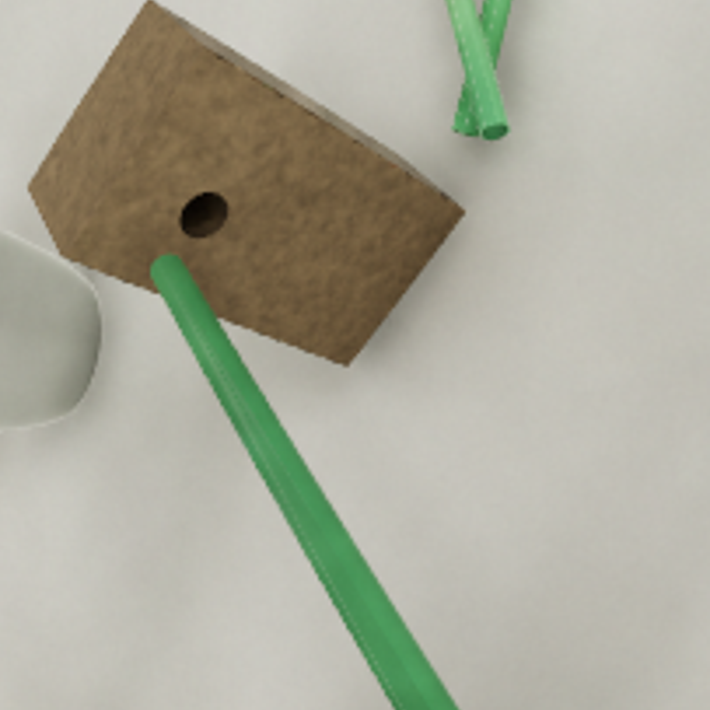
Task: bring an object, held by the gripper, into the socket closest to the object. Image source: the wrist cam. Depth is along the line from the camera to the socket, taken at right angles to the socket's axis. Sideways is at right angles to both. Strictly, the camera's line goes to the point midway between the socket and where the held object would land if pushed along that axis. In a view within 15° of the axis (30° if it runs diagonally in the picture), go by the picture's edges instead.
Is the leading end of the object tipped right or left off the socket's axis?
Right
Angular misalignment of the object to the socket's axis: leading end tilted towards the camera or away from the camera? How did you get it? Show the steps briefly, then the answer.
If it were straight, the object would be seen about 40° from end-on
It's seen about 37° from end-on
Its back end leans 40 - 37 = 3° towards the camera, so its leading end points away from the camera
=> Away
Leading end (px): [166, 269]
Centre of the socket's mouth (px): [204, 215]
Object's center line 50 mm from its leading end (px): [259, 428]
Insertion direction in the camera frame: [-0.41, -0.52, 0.75]
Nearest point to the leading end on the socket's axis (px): [221, 236]
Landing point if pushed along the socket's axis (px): [151, 246]
